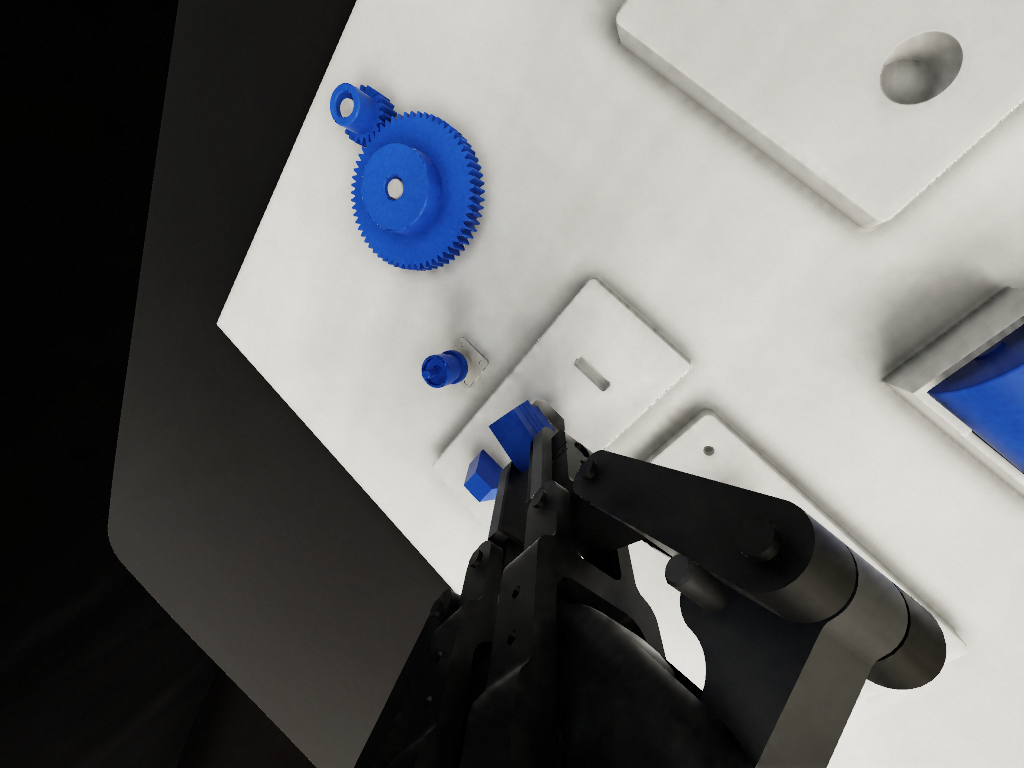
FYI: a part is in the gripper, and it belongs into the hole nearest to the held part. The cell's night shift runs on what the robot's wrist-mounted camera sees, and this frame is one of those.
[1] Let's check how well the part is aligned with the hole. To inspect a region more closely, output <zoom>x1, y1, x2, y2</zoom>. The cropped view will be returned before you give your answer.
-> <zoom>500, 370, 600, 470</zoom>
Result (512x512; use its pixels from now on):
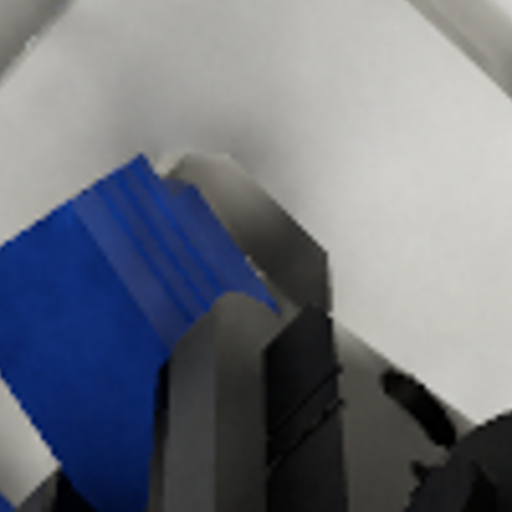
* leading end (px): (199,272)
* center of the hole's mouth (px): (237,245)
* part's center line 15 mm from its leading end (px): (137,324)
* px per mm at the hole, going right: 11.7
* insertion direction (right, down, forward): [0.37, -0.18, 0.91]
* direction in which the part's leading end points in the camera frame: [0.37, -0.17, 0.91]
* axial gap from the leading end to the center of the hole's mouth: 3 mm
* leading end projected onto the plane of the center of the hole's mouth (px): (210,263)
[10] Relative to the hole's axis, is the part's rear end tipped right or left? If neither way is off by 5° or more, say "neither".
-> neither
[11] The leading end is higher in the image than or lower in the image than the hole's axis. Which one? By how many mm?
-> 2 mm lower
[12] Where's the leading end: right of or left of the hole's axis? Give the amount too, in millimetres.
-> 2 mm left
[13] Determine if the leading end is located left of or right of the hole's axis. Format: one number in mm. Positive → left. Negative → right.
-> 2
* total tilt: 1°
